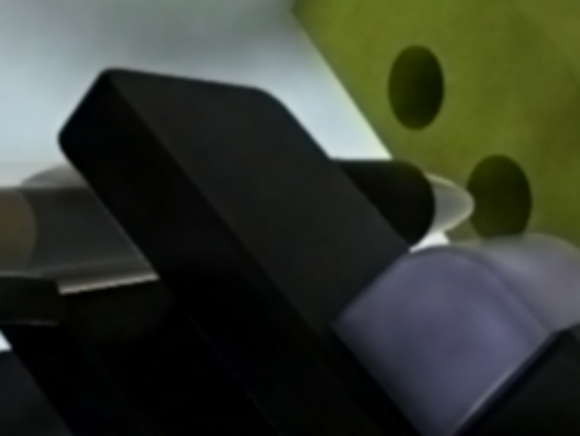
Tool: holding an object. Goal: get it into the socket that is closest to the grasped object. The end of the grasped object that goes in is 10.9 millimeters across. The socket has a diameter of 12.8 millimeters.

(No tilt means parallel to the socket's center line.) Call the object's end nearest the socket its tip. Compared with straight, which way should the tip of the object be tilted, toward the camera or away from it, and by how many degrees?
Toward the camera, 19.2°
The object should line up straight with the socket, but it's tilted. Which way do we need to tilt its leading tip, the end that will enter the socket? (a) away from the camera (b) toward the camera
b
